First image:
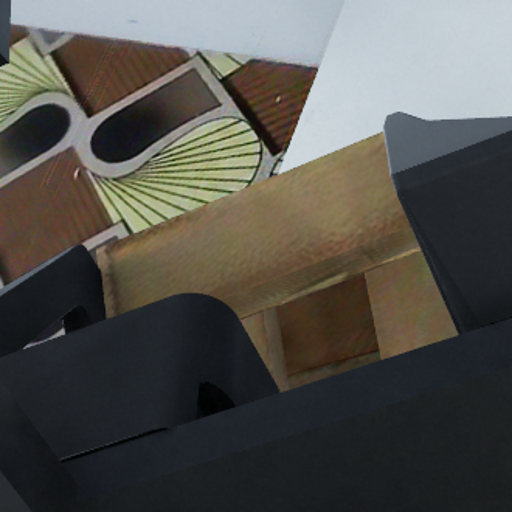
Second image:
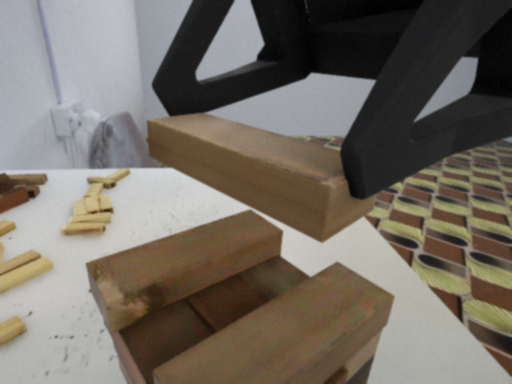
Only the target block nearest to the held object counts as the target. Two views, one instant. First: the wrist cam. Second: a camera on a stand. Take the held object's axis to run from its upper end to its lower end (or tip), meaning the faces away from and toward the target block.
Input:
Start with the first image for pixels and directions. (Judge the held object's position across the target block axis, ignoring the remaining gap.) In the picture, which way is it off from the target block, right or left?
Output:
right

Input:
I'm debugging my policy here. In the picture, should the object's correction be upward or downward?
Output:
Upward

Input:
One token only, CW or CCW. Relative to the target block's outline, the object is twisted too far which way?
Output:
CCW

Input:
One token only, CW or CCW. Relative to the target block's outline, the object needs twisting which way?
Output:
CW

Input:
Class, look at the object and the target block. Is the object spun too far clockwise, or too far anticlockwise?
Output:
anticlockwise
